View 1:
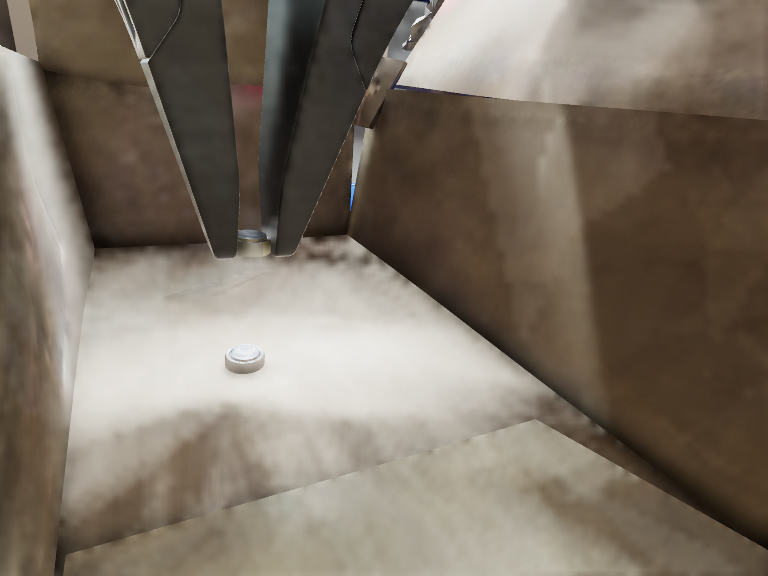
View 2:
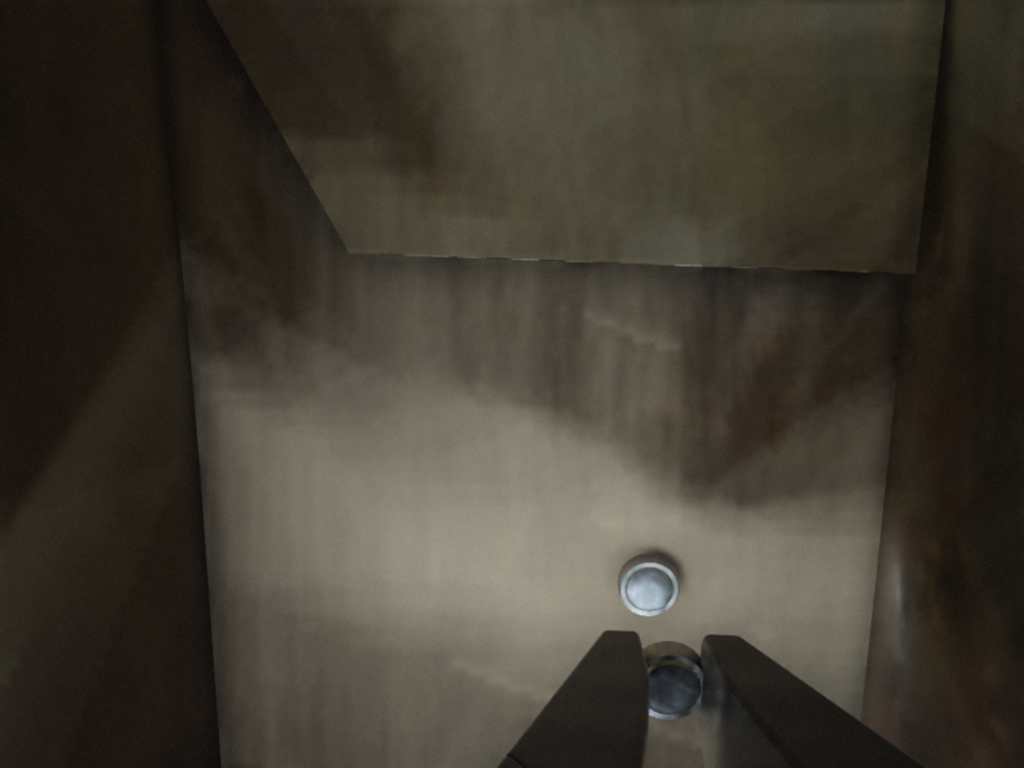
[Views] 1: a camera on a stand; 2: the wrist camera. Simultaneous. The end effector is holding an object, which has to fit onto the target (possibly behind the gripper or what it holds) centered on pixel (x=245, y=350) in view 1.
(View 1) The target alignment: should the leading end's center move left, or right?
left
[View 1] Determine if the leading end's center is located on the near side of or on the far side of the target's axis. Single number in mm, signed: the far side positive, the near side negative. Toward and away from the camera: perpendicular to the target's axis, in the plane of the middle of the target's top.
-1.6
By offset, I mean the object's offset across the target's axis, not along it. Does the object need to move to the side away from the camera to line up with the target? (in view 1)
Yes
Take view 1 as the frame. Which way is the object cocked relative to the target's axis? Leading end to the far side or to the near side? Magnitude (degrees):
near side, 1 deg
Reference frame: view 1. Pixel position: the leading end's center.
[249, 250]
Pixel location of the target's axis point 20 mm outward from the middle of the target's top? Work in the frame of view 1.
[245, 269]
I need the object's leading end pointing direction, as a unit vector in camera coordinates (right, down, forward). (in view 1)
[-0.13, 0.92, 0.38]
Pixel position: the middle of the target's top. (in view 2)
[649, 591]
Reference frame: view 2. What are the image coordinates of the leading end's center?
[667, 673]
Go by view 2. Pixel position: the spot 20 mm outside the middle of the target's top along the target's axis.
[666, 665]
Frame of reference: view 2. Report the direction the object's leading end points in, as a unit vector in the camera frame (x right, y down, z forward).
[0.06, -0.24, 0.97]
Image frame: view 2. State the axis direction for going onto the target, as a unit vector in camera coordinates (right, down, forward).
[0.05, -0.23, 0.97]
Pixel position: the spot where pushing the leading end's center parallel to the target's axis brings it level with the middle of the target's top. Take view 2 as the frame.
[646, 579]
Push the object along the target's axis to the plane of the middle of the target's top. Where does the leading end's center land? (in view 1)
[249, 354]
